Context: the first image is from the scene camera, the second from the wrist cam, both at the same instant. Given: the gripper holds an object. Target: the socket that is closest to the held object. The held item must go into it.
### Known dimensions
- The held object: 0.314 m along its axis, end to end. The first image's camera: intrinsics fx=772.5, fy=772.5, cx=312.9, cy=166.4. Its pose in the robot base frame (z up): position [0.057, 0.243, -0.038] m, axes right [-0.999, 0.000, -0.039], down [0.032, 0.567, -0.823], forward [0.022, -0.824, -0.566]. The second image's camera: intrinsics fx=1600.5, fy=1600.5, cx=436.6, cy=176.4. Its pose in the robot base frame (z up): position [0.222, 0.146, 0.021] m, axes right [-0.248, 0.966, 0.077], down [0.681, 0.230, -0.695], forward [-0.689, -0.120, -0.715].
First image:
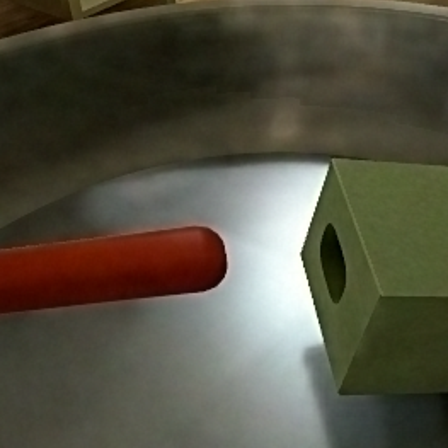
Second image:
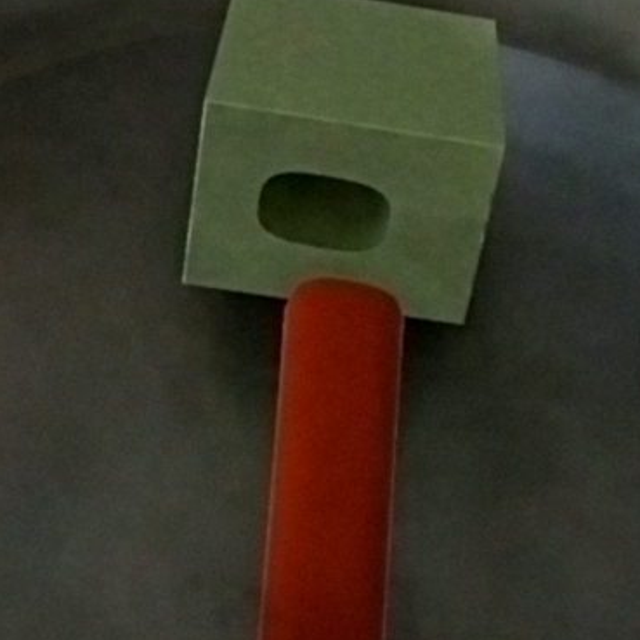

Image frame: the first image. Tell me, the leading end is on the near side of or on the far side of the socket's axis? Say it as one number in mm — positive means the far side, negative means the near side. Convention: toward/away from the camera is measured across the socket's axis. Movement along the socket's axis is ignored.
-6.8
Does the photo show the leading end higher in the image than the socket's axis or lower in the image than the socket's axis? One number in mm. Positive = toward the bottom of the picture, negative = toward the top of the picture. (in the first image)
-1.1
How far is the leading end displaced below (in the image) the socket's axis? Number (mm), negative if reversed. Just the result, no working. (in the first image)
-1.1
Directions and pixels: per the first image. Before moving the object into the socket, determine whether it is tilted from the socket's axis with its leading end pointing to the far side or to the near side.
near side
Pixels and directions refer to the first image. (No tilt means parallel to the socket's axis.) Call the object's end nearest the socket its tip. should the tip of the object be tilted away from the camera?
yes
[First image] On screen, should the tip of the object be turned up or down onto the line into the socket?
down
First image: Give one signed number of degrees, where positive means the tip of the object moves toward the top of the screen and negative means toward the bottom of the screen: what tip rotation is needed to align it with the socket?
-8.4
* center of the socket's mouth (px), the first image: (332, 262)
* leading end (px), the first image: (225, 254)
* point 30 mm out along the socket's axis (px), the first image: (211, 259)
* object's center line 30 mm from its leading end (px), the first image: (87, 271)
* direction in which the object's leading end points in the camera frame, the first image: [0.97, -0.09, 0.22]
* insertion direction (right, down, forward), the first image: [0.95, 0.06, 0.31]
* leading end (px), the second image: (346, 288)
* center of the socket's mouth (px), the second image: (323, 212)
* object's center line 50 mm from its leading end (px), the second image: (323, 590)
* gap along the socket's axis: 28.3 mm
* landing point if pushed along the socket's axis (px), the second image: (354, 186)
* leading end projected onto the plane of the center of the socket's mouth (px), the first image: (342, 258)
